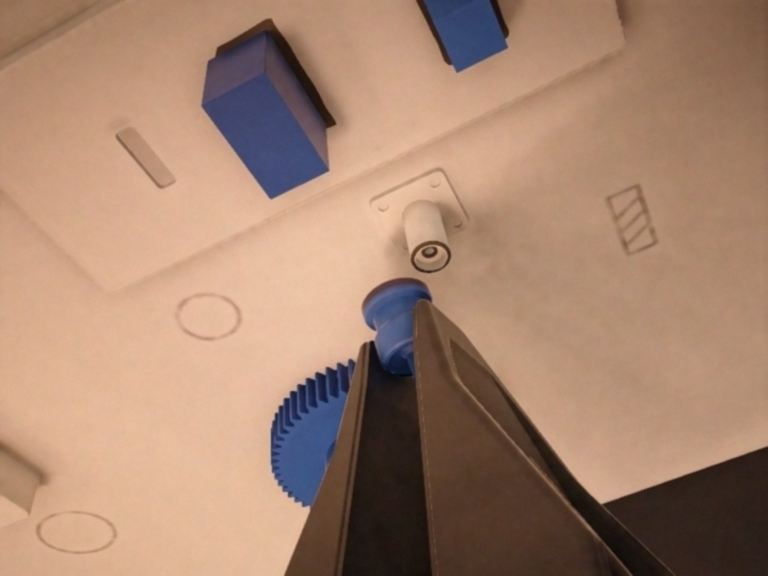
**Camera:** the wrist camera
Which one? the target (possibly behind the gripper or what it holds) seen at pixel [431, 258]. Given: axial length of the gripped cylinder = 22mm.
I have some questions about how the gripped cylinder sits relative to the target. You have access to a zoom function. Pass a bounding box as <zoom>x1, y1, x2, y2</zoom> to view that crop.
<zoom>300, 220, 470, 390</zoom>
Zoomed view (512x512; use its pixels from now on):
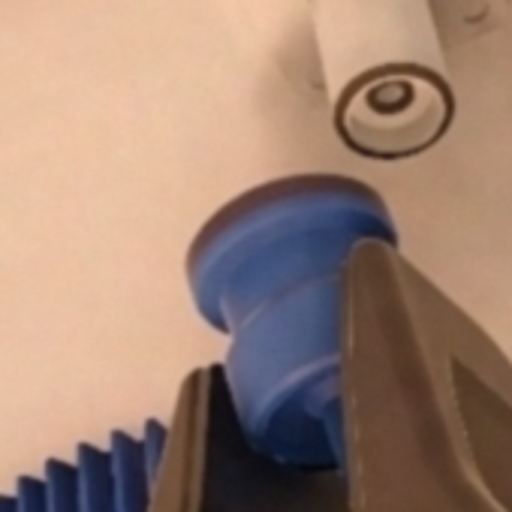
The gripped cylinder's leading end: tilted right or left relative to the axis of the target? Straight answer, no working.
Left
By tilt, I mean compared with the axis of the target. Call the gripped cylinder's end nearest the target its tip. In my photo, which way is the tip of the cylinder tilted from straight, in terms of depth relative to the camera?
Toward the camera
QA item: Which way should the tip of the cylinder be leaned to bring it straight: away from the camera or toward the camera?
The tip should be leaned 11.3° away from the camera.
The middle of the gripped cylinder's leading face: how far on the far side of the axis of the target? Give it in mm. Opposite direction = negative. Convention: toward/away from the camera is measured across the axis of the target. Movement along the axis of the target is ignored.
5
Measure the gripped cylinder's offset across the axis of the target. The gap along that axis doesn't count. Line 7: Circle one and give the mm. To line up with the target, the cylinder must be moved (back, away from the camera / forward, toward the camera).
Forward, toward the camera, 5 mm
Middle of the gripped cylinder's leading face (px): (285, 239)
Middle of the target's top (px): (395, 115)
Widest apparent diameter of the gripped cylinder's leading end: 213 px
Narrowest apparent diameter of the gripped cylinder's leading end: 124 px
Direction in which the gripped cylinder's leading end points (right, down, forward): [-0.27, -0.75, 0.60]
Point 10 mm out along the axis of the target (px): (417, 211)
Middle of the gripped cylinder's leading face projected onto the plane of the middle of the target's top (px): (278, 198)
